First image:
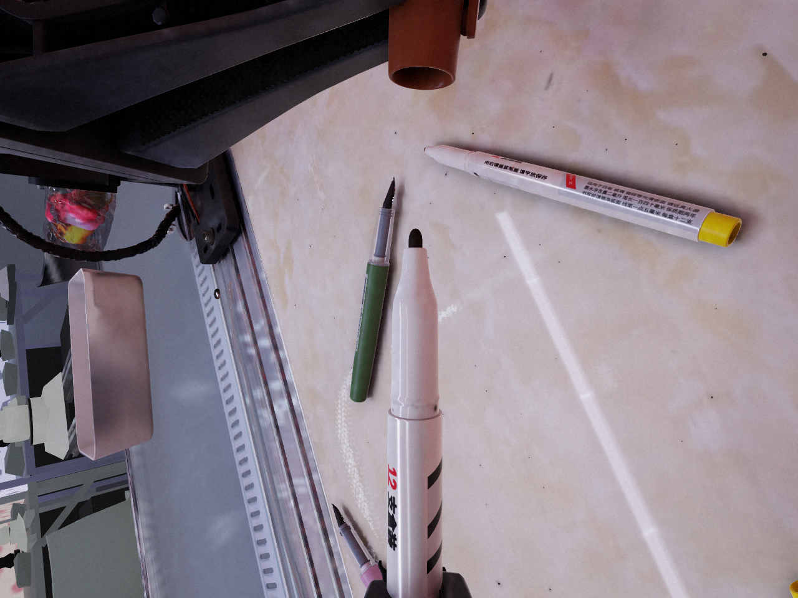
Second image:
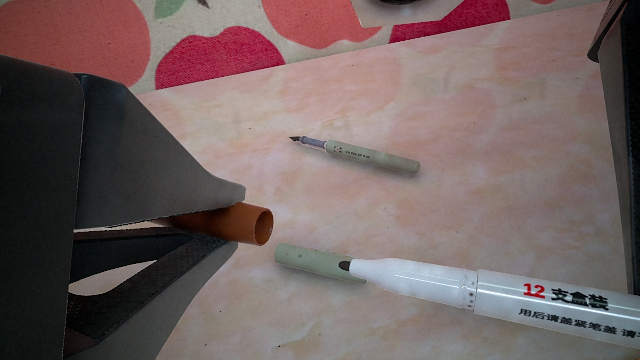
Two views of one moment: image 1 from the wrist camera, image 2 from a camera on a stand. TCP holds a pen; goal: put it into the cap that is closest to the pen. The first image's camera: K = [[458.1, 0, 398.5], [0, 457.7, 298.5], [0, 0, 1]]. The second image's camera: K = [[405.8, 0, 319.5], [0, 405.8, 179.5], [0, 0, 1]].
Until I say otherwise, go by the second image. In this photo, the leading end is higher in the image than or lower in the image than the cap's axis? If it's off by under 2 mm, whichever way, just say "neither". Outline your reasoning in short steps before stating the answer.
Leading end at (338, 264), cap at (264, 227)
Gap along the axis ≈ 23.3 mm
Pushed straight in, it lands at (261, 246)
Its miss has a component of 19.1 px toward the bottom of the picture
Scale that way ≈ 3.64 px/mm
Offset = 19.1 / 3.64 = 5.2 mm
=> lower

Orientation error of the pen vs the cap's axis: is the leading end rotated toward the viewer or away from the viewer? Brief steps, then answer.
Leading end at (338, 264)
50 mm back along its center line: (561, 307)
If it were straight, that would be at (563, 316)
The difference has a component of 2.4 px away from the viewer
At about 0.88 px/mm, that's 2.4 / 0.88 = 2.7 mm
Its tail end leans asin(2.7 / 50) = 3° that way, so its leading end points toward the viewer
=> toward

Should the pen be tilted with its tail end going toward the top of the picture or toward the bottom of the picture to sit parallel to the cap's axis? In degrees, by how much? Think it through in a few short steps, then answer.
Leading end at (338, 264)
50 mm back along its center line: (561, 307)
If it were straight, that would be at (563, 316)
The difference has a component of 8.7 px toward the top of the picture
At about 4.89 px/mm, that's 8.7 / 4.89 = 1.8 mm
Its tail end leans asin(1.8 / 50) = 2° that way, so its leading end points toward the bottom of the picture
=> 2 degrees down
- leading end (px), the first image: (415, 228)
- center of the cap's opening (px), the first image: (421, 78)
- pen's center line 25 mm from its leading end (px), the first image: (415, 368)
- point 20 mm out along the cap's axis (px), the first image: (414, 206)
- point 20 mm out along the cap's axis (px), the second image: (329, 241)
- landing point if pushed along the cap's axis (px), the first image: (423, 90)

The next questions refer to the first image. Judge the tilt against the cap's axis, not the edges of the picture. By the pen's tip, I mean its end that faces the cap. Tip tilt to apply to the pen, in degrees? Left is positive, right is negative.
-3°
